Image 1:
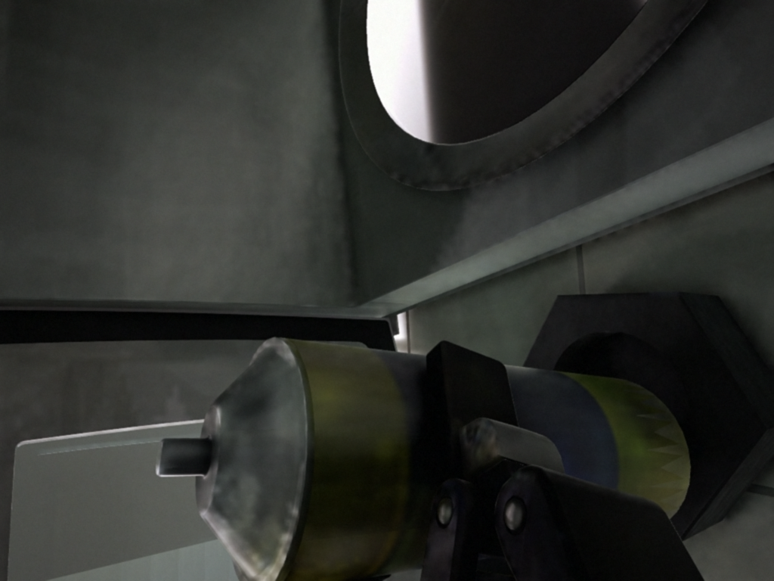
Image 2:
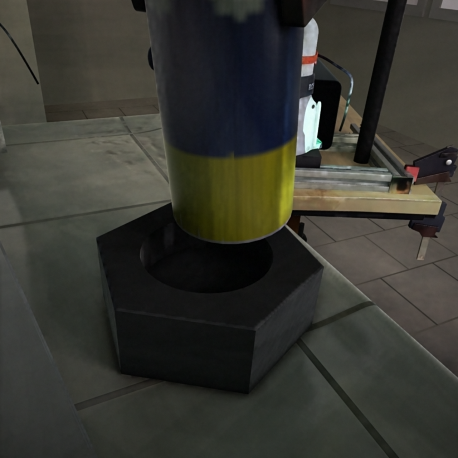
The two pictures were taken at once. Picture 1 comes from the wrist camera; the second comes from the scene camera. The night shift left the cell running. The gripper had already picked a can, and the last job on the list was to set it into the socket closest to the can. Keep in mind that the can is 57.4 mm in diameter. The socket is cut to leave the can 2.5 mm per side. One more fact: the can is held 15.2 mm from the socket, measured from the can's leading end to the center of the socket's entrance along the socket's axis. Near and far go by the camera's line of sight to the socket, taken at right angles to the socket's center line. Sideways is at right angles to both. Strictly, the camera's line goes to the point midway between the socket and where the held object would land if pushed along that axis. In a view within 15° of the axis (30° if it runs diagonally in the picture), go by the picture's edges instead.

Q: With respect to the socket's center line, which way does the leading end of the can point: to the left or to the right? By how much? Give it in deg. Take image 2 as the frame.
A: Right, 5 deg

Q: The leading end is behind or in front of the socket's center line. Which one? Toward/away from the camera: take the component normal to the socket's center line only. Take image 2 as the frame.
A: Behind

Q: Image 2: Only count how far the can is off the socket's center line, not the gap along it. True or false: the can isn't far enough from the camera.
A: False

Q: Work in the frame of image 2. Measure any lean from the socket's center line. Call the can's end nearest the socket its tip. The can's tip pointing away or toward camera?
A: away
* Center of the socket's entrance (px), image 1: (611, 403)
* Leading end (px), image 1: (613, 451)
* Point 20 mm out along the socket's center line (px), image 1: (583, 407)
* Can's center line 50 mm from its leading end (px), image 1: (525, 452)
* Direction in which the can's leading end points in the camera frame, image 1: [0.84, 0.17, 0.51]
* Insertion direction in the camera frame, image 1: [0.82, 0.05, 0.57]
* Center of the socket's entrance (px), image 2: (207, 250)
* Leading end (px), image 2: (232, 208)
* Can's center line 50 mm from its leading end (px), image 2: (228, 108)
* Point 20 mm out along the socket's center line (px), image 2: (208, 213)
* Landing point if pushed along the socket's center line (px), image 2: (230, 234)
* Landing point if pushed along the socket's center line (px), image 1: (634, 446)

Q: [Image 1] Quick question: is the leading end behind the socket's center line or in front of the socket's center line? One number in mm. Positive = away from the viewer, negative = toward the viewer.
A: -3

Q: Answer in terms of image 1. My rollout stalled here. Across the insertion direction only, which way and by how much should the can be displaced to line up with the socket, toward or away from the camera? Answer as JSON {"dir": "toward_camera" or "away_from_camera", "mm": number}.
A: {"dir": "away_from_camera", "mm": 3}

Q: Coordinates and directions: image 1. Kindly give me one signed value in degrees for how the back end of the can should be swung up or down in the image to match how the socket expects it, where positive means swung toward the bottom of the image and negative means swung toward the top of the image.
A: +7°

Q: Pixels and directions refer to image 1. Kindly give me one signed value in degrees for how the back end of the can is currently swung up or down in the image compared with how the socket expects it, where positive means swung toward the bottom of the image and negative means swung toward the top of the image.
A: -7°
